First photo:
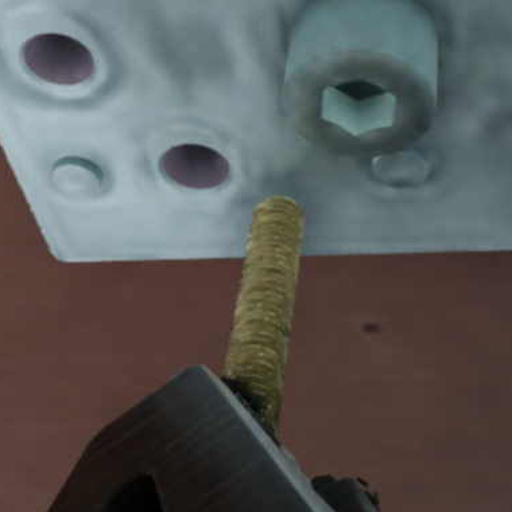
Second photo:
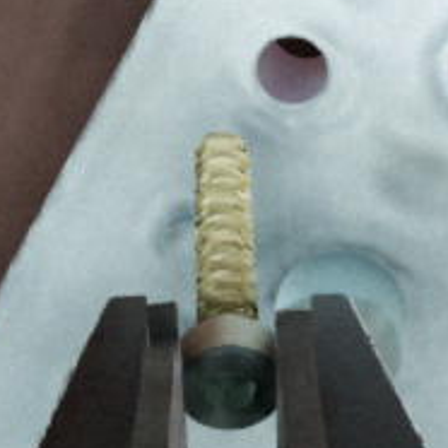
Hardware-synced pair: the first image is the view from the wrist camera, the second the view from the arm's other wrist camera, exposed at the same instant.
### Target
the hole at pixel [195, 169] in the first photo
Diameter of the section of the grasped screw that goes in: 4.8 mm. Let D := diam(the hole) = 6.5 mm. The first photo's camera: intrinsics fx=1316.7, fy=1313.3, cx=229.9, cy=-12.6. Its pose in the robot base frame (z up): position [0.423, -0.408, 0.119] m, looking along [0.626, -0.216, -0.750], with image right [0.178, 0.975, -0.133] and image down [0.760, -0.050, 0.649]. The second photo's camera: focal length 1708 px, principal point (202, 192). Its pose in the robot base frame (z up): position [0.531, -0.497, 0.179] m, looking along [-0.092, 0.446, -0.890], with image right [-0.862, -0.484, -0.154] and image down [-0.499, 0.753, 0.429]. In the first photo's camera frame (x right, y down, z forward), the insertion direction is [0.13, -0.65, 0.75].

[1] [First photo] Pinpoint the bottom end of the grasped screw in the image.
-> (279, 210)

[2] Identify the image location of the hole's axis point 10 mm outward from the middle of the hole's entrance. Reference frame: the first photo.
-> (178, 252)

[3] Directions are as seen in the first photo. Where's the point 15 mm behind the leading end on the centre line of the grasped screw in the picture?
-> (261, 321)

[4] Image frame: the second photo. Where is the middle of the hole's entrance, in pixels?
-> (291, 72)

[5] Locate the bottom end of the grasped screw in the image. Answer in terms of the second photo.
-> (221, 147)

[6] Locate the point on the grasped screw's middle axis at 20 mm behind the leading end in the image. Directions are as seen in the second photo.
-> (226, 277)

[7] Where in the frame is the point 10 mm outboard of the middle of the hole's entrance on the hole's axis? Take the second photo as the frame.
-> (278, 115)

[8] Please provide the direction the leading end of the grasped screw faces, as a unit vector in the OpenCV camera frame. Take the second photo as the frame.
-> [-0.01, -0.55, 0.84]

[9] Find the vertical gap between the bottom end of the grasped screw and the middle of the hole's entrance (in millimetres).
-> 4

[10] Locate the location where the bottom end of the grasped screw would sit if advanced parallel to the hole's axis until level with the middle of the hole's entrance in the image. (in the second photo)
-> (227, 131)

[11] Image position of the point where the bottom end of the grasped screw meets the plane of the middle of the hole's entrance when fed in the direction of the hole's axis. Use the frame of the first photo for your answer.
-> (283, 182)

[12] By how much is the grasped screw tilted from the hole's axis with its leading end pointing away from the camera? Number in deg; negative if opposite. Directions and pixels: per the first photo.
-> 12

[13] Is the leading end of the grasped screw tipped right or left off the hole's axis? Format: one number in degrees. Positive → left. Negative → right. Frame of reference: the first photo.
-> -1

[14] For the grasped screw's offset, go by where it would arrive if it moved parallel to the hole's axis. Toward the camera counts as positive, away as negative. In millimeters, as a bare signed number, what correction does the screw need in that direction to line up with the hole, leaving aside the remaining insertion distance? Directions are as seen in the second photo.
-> 8

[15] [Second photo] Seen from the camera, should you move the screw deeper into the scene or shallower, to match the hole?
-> Shallower
